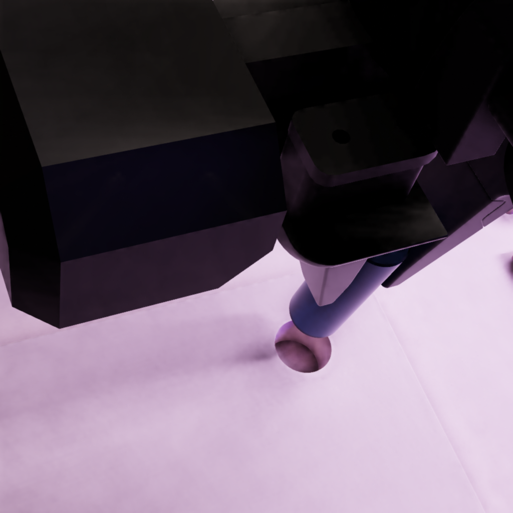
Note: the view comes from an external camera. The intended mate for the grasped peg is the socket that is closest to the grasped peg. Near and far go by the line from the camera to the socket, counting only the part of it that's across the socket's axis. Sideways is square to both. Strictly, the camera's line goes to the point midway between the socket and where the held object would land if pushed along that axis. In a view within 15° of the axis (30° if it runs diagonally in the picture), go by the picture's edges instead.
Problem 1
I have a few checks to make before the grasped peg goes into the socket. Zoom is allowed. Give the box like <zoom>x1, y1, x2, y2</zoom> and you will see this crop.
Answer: <zoom>260, 250, 400, 390</zoom>
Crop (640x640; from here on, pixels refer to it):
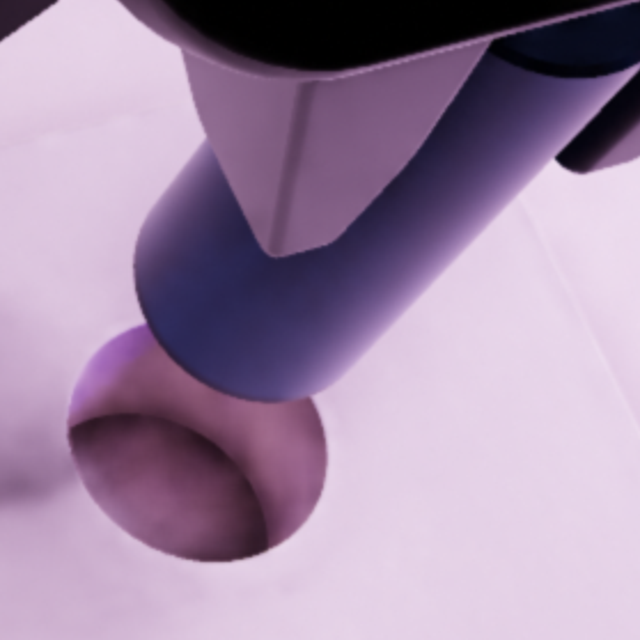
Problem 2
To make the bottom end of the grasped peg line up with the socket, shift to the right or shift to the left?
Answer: Right
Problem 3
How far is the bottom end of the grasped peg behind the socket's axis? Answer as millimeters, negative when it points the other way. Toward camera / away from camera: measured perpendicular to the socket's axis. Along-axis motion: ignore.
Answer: 3
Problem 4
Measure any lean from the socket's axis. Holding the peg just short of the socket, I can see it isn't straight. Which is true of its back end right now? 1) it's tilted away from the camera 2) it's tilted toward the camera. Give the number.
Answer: 2
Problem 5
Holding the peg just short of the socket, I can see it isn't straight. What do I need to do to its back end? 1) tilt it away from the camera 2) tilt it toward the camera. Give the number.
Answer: 1
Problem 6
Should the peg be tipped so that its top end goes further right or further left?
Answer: left
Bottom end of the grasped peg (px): (252, 285)
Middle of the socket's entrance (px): (198, 438)
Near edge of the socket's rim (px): (138, 539)
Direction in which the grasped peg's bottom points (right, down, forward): [-0.26, 0.42, 0.87]
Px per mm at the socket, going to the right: 15.6
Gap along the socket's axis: 14 mm
